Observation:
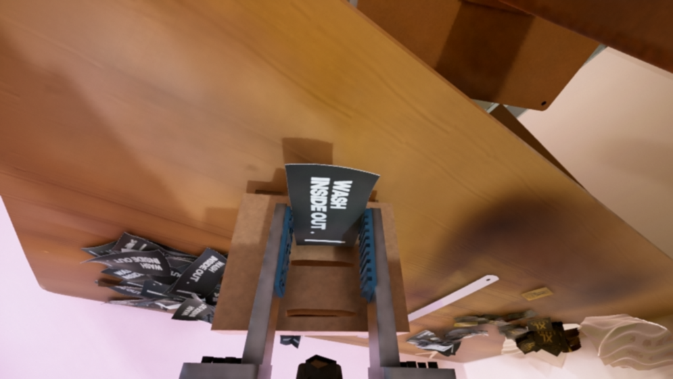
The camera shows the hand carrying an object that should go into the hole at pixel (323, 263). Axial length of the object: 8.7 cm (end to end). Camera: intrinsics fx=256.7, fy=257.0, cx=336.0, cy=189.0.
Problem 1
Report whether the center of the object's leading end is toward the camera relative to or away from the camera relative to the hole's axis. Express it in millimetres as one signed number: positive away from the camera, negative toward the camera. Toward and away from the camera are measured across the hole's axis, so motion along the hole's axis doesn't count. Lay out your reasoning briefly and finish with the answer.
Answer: Leading end at (325, 245), hole at (323, 263)
Gap along the axis ≈ 1.9 mm
Pushed straight in, it lands at (325, 246)
Its miss has a component of 16.2 px away from the camera
Scale that way ≈ 1.42 px/mm
Offset = 16.2 / 1.42 = 11.4 mm
=> 11.4
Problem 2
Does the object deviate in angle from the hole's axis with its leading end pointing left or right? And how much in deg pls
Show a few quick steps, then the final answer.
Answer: Leading end at (325, 245)
50 mm back along its center line: (328, 210)
If it were straight, that would be at (334, 211)
The difference has a component of 6.0 px left
At about 1.88 px/mm, that's 6.0 / 1.88 = 3.2 mm
Its rear end leans asin(3.2 / 50) = 4° that way, so its leading end points right
=> Right, 4 deg
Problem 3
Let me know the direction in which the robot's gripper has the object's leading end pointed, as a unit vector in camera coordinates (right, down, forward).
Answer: [-0.07, 0.56, 0.83]
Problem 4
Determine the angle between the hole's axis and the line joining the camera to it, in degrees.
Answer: 18 deg
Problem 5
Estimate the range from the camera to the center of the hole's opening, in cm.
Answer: 18.1 cm
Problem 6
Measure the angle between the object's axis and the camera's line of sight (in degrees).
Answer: 21 deg
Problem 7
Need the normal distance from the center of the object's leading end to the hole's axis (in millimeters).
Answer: 11.6 mm
